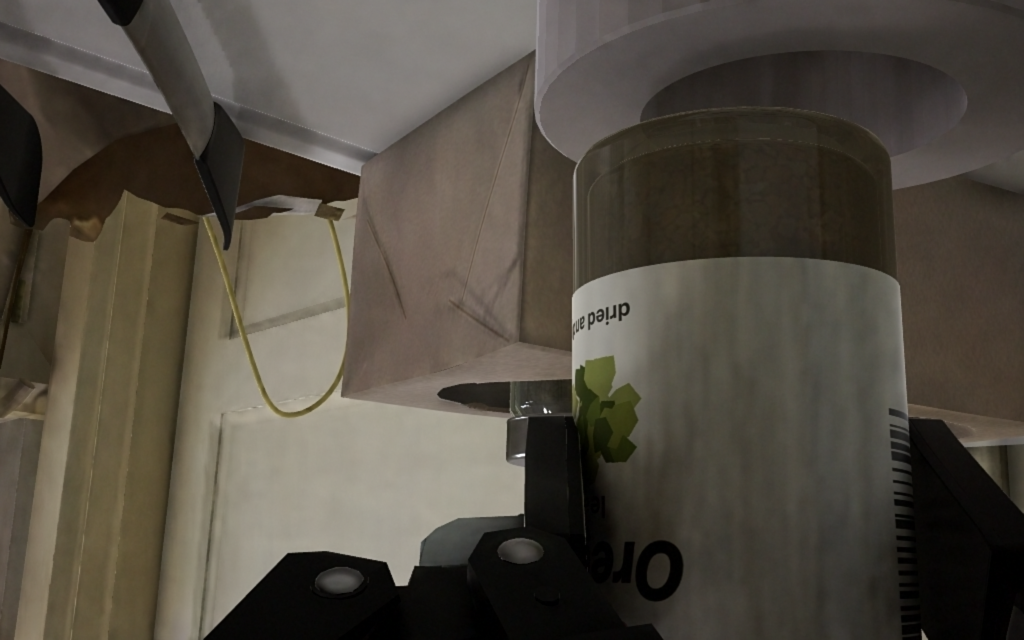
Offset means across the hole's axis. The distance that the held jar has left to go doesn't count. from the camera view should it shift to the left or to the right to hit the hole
to the right

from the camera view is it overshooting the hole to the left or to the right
to the left

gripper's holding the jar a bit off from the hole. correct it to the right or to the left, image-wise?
to the right

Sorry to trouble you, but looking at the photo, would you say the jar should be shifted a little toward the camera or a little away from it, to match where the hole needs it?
away

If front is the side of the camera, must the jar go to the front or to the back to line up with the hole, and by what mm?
To the back, 11 mm.

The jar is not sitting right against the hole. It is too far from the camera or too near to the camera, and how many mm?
Too near to the camera, by 11 mm.
